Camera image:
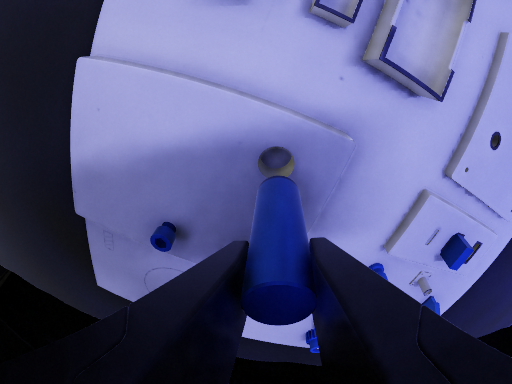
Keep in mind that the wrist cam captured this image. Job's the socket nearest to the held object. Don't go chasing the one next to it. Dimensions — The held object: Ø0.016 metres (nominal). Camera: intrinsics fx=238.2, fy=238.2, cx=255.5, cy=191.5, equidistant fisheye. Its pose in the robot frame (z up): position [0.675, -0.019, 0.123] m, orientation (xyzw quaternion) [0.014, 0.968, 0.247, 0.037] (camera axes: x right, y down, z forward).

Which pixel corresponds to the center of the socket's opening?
(276,164)
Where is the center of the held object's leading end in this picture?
(278,194)
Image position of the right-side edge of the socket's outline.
(294,163)
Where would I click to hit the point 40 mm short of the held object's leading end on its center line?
(278,273)
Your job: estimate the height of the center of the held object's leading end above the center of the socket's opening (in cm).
2.4 cm
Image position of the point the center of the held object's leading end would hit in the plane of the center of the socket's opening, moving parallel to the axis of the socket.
(277,168)
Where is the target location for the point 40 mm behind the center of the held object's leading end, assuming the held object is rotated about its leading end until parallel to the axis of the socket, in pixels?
(280,276)
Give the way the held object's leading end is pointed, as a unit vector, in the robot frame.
[-0.01, 0.03, -1.00]
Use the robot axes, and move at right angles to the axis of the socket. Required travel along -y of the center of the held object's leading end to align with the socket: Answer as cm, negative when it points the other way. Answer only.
+0.2
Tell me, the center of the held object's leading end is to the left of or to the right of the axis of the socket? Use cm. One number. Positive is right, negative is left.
0.0
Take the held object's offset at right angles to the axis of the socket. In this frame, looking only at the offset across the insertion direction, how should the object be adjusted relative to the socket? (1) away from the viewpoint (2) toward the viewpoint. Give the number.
2
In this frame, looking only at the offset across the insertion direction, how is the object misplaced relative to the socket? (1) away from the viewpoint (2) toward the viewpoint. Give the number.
1
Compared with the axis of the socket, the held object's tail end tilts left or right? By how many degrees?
0 deg
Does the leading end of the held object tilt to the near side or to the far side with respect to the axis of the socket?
far side
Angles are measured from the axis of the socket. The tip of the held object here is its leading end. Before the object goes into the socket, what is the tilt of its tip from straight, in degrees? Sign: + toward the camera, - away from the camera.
-2°
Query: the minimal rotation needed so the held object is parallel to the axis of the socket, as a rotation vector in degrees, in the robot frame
[-2, -1, 0]
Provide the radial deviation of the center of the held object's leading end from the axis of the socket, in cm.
0.3 cm
